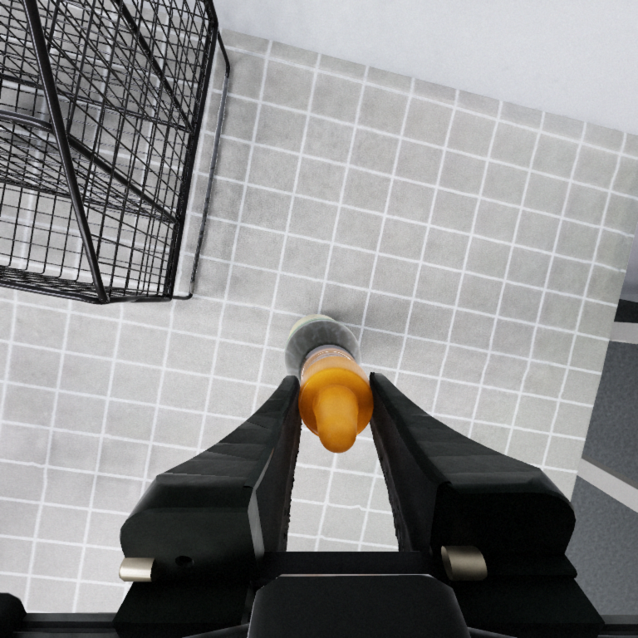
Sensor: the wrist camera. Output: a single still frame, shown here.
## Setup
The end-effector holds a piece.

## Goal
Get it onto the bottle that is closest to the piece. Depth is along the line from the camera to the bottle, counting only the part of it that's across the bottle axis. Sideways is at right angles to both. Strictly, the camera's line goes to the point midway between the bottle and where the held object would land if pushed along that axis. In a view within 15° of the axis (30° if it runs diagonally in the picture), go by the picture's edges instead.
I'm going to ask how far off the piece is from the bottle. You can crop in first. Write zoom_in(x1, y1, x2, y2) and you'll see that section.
zoom_in(270, 360, 410, 500)
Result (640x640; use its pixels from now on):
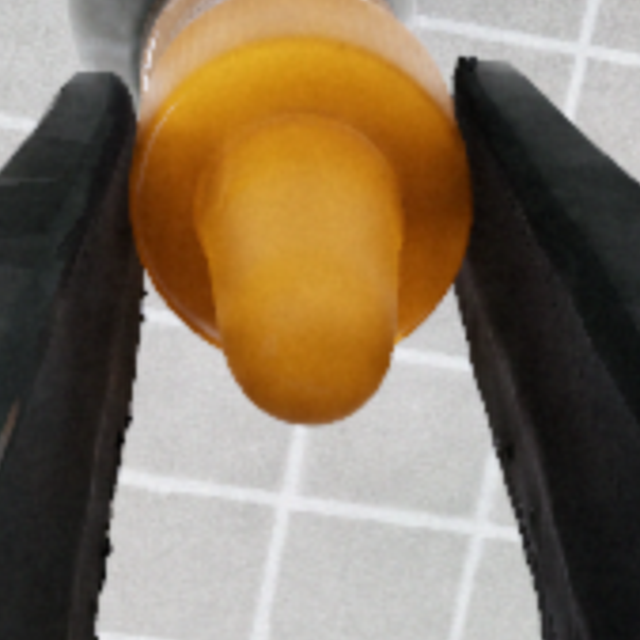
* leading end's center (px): (296, 137)
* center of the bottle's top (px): (280, 89)
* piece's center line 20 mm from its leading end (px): (301, 217)
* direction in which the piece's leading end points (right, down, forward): [0.04, -0.07, 1.00]
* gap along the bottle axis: 0.017 m
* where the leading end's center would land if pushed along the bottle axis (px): (276, 86)
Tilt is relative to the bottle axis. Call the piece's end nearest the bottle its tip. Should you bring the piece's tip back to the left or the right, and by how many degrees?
The left, 6.0°
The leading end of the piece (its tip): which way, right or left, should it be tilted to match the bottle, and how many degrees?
Left, 6.0°
